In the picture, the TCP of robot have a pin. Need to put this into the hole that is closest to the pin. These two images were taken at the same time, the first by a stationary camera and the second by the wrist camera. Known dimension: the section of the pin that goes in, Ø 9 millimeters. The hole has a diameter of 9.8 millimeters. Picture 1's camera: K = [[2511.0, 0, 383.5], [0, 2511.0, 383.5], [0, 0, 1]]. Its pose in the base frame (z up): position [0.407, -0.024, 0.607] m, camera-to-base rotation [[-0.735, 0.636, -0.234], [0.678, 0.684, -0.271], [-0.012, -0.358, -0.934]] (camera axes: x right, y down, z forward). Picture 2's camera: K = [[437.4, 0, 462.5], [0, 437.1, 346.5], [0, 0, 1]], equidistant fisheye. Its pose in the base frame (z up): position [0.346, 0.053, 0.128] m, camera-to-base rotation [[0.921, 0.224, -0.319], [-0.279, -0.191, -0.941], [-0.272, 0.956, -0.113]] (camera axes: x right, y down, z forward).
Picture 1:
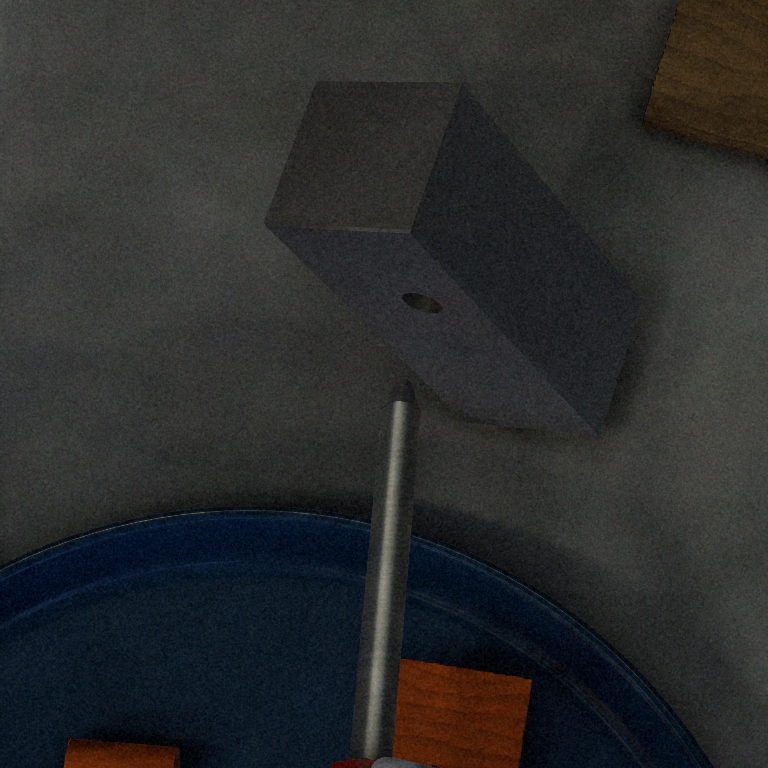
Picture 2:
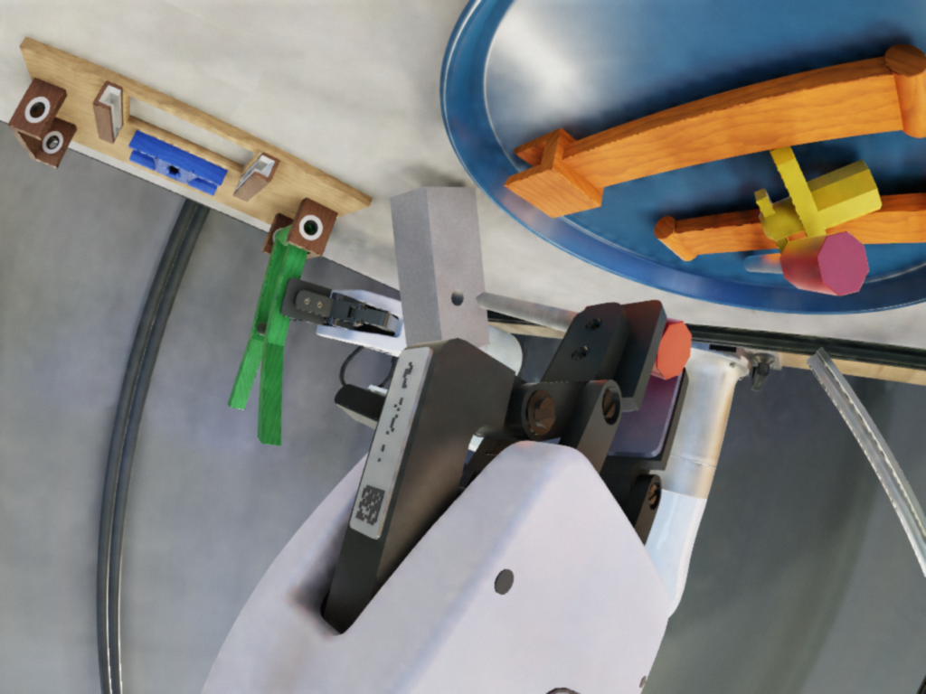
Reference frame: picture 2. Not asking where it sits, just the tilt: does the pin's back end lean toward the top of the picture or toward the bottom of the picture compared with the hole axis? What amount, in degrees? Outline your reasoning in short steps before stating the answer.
Leading end at (478,298)
50 mm back along its center line: (526,310)
If it were straight, that would be at (548,301)
The difference has a component of 10.2 px toward the bottom of the picture
At about 2.09 px/mm, that's 10.2 / 2.09 = 4.9 mm
Its back end leans asin(4.9 / 50) = 6° that way, so its leading end points toward the top of the picture
Answer: down, 6°
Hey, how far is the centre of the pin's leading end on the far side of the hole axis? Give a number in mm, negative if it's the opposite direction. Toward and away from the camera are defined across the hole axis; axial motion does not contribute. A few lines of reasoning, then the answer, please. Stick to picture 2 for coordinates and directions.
Picture 2: leading end at (478,298), hole at (457,297)
Picture 1: leading end at (403,382), hole at (422,303)
Let g be the gap along the axis, d the offset away from picture 2's camera, and s the offset downward in picture 2
s ≈ 0.1 mm
In picture 2 it looks 11.7 mm out along the axis: 0.66 g + 0.75 d = 11.7
In picture 1 it looks 18.5 mm out along the axis: 0.93 g + 0.16 d - 0.33 s = 18.5
Solving: g = 20.3 mm, d = -2.3 mm
Answer: -2.3
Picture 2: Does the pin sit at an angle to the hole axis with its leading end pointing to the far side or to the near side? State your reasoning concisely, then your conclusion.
Leading end at (478,298)
50 mm back along its center line: (526,310)
If it were straight, that would be at (548,301)
The difference has a component of 17.9 px to the near side
At about 1.29 px/mm, that's 17.9 / 1.29 = 13.9 mm
Its back end leans asin(13.9 / 50) = 16° that way, so its leading end points to the far side
Answer: far side
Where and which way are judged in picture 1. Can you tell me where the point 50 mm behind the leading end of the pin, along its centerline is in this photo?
(386,577)
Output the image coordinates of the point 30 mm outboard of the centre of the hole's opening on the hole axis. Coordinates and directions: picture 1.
(382,419)
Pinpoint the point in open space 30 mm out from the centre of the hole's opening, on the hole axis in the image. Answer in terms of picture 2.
(493,298)
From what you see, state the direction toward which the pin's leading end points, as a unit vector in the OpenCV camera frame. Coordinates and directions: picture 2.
[-0.43, -0.21, 0.88]
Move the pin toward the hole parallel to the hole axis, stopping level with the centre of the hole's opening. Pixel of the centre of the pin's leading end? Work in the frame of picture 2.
(454,298)
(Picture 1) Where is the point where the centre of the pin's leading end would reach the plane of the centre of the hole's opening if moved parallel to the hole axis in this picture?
(430,304)
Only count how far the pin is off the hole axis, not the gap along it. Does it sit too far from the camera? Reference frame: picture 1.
No.
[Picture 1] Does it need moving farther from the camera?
Yes.
